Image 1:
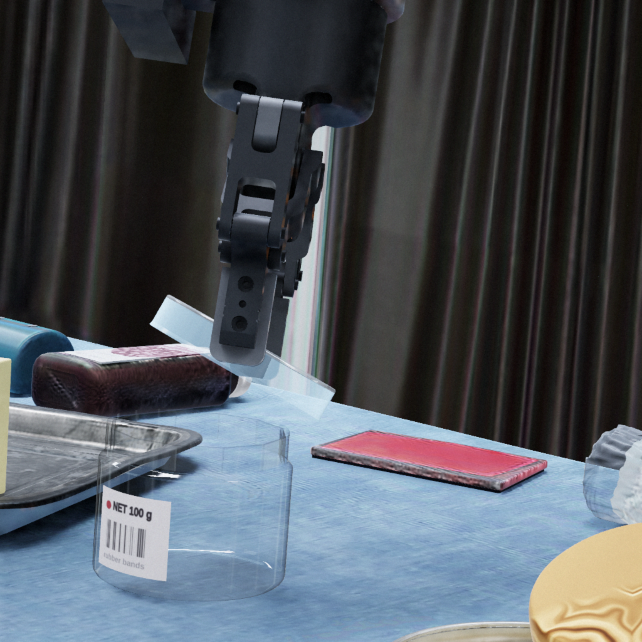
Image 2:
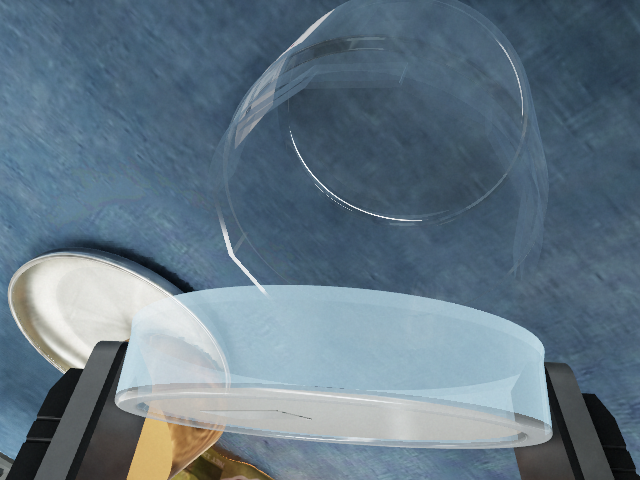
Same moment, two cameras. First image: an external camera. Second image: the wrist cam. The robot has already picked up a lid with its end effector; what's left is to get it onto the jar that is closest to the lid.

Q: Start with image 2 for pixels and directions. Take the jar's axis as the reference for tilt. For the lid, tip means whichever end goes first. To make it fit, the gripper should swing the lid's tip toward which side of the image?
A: Right
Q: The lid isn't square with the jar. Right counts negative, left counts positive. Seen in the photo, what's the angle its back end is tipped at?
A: -13.6°
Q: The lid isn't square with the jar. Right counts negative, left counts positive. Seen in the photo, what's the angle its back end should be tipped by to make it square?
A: 13.6°
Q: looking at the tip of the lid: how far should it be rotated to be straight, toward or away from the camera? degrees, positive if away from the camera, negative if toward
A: +24.0°
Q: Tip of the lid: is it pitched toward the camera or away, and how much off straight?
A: Toward, 24.0°
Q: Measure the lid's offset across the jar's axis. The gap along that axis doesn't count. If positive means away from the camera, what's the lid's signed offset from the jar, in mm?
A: +14 mm
